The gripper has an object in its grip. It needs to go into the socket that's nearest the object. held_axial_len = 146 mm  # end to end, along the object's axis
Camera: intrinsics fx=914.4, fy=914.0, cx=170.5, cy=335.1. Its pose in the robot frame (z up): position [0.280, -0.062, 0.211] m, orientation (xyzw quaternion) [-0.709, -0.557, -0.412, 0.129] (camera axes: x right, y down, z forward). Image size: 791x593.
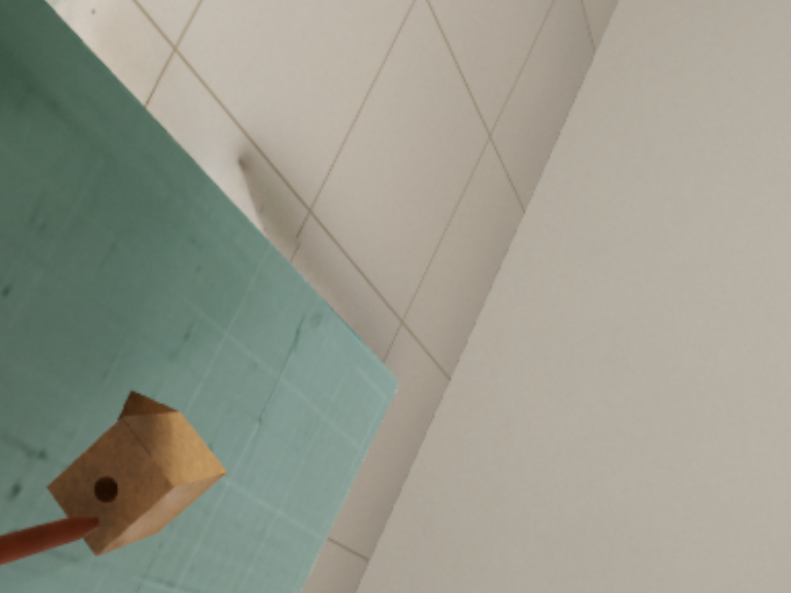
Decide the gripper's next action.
Move the object 8.1 mm up in the image and 3.0 mm toward the camera. Then slide it straight in.

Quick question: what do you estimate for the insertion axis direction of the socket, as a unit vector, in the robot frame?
[0.47, 0.83, -0.30]

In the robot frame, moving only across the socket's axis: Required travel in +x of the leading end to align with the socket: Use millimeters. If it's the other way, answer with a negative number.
-7.6

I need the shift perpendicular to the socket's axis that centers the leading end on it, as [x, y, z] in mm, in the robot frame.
[-7.6, 3.5, -2.1]

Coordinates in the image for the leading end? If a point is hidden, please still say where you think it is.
(94, 522)

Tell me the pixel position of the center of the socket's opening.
(106, 489)

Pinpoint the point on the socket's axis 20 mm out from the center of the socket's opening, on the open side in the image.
(73, 497)

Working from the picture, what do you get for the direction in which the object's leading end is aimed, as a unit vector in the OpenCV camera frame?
[0.36, 0.05, 0.93]

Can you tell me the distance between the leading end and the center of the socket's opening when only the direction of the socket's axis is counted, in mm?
6.4

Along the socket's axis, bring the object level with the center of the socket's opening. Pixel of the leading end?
(104, 519)

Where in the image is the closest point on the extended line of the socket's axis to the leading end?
(96, 492)

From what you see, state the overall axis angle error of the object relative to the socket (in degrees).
1
